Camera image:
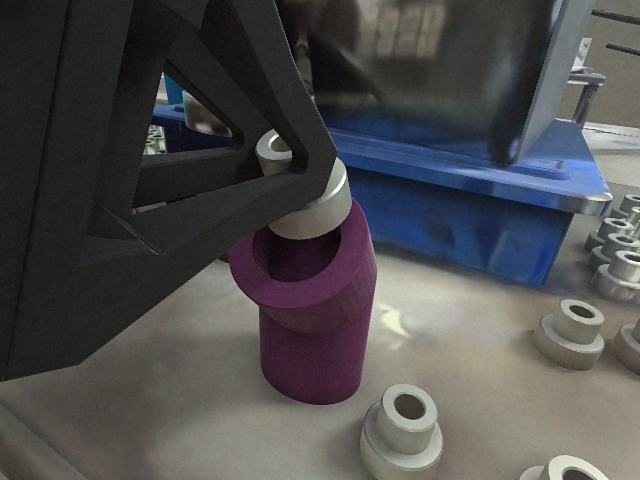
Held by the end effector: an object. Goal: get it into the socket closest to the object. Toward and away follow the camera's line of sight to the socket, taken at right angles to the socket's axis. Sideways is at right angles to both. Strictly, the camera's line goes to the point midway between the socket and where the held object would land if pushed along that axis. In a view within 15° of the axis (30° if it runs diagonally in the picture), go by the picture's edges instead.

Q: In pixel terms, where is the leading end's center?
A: (308, 207)

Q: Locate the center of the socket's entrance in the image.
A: (295, 239)

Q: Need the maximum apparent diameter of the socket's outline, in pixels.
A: 93 px

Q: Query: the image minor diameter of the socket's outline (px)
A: 77 px

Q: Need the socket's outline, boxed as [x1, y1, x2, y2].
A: [252, 200, 341, 282]

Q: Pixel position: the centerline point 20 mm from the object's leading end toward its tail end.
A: (293, 157)

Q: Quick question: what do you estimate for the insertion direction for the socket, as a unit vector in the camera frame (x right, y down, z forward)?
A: [0.23, 0.47, 0.85]

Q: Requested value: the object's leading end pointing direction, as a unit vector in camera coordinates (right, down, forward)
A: [0.20, 0.67, 0.71]

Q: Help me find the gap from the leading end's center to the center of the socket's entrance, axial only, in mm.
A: 7.1 mm

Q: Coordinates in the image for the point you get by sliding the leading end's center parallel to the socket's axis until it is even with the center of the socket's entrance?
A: (313, 218)

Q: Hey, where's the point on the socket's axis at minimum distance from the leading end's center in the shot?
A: (289, 228)

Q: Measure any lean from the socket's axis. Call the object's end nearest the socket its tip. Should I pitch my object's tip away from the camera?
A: Yes.

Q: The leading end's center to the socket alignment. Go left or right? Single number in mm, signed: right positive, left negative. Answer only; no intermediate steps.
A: -8.9

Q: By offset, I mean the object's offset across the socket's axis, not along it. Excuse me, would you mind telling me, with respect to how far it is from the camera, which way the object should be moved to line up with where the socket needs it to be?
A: Nearer the camera

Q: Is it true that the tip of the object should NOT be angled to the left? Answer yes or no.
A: yes

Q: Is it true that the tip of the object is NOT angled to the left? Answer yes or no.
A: no

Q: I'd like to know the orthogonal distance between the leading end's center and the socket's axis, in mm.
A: 9.9 mm
